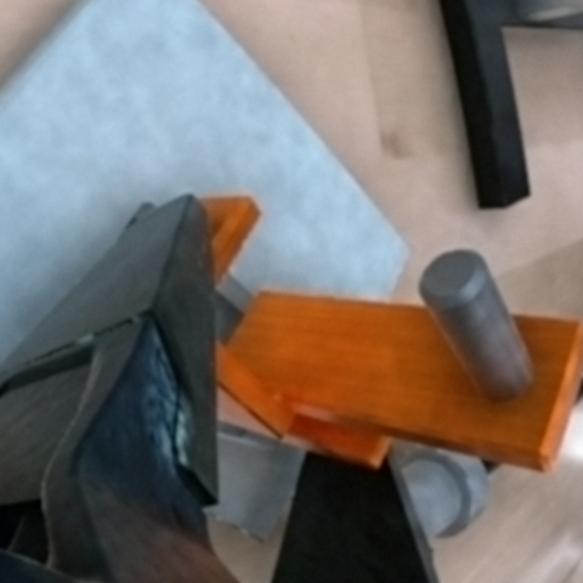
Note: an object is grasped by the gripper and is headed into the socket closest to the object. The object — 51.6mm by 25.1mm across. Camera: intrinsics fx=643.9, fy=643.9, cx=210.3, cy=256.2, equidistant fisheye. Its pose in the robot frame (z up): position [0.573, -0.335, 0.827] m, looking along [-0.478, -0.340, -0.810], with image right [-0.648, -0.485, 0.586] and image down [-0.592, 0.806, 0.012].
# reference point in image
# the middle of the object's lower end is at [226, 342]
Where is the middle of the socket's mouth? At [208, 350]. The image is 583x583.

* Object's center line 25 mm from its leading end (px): [336, 364]
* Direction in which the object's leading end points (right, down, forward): [-0.65, -0.04, 0.76]
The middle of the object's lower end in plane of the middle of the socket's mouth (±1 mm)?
No
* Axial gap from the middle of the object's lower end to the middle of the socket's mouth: 5.2 mm
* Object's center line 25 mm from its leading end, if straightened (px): [327, 362]
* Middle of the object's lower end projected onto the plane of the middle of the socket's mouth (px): [209, 339]
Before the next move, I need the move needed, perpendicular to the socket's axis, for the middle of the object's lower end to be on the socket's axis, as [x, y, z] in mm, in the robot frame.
[-1.1, 1.7, 0.0]
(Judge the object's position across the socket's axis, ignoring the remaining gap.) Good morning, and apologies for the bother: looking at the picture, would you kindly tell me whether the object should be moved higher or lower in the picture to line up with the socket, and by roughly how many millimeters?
Lower, by 2.0 mm
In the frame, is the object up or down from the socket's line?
It's up from the line in the frame.
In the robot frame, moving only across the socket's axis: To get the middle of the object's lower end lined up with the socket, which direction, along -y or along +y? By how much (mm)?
1.7 mm +y
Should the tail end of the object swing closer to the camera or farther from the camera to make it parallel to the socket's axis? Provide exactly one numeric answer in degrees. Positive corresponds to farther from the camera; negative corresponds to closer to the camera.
-5
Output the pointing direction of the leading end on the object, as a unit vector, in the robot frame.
[0.08, 0.03, -1.00]
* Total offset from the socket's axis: 2.0 mm
